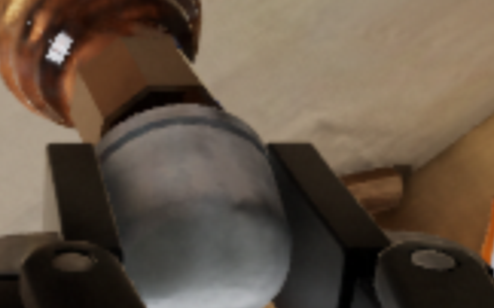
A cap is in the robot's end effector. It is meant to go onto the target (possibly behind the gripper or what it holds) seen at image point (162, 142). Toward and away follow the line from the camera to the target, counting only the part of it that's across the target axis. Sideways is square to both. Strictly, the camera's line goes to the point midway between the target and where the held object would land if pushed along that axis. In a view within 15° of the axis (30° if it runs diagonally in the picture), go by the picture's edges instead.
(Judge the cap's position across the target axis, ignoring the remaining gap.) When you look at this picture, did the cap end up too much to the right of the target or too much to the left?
left
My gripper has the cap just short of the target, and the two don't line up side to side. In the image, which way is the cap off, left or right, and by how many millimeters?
Left, 1.5 mm
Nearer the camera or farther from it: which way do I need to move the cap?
Farther from it.
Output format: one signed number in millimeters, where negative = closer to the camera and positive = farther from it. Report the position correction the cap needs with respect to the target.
4.6
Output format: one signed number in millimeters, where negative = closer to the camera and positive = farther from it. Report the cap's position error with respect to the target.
-4.6
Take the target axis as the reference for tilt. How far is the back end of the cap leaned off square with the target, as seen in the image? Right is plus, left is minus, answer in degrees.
-10°
